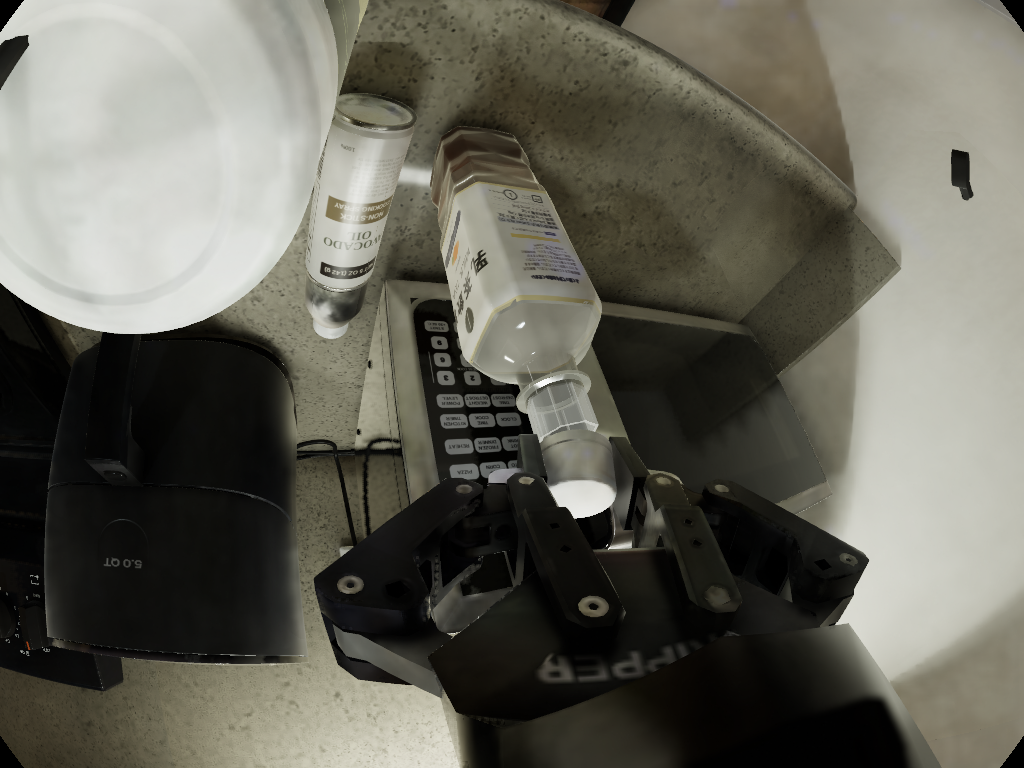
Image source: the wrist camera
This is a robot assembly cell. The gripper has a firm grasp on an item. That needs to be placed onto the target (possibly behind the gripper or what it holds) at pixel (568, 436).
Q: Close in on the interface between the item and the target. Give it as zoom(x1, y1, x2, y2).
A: zoom(500, 380, 630, 510)
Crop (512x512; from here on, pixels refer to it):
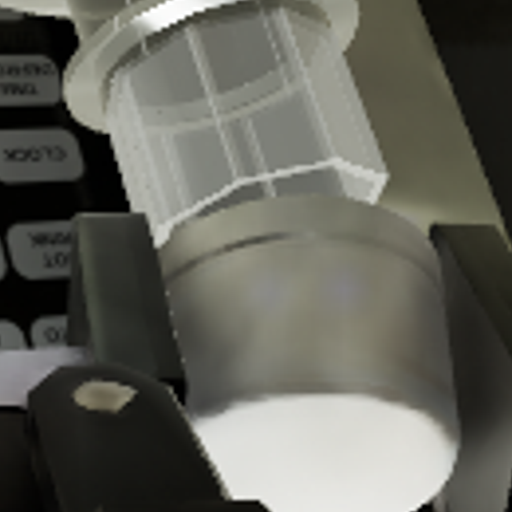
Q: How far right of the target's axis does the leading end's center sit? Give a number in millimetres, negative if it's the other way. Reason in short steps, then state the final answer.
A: Leading end at (286, 292), target at (268, 223)
Gap along the axis ≈ 7.6 mm
Pushed straight on, it lands at (265, 225)
Its miss has a component of 3.6 px left
Scale that way ≈ 9.71 px/mm
Offset = 3.6 / 9.71 = 0.4 mm
So: -0.4
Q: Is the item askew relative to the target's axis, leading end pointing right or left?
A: Right
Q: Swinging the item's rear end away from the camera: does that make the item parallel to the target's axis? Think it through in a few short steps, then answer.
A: If it were straight, the item would be seen about 72° from end-on
It's seen about 53° from end-on
Its rear end leans 72 - 53 = 19° toward the camera, so its leading end points away from the camera
So: Yes
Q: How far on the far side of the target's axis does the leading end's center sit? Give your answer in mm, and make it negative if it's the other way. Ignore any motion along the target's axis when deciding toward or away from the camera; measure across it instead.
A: 0.4
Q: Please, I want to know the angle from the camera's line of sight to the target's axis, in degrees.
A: 69 degrees
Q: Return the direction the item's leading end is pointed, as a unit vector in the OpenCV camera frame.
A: [0.01, -0.69, 0.73]
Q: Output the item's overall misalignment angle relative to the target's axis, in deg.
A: 21 degrees
